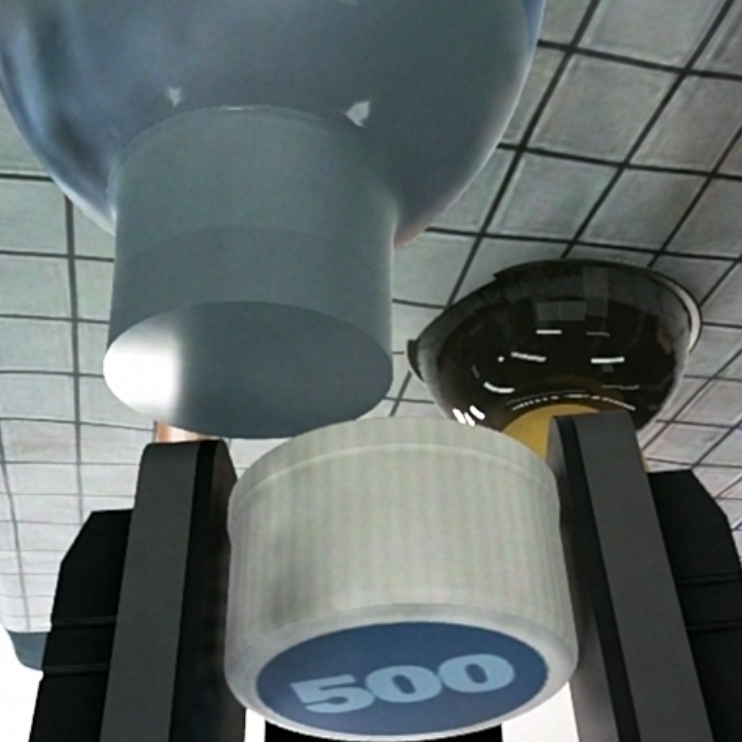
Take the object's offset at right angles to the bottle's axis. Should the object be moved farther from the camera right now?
No
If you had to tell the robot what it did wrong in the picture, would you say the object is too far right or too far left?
I'd say it's too far right.
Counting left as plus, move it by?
13.1 mm
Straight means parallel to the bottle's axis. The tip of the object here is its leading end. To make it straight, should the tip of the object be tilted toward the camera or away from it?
The tip should be tilted 9° toward the camera.
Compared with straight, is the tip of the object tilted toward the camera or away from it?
The tip is tilted 9° away from the camera.
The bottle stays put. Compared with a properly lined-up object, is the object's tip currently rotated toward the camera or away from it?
The tip is rotated 9° away from the camera.
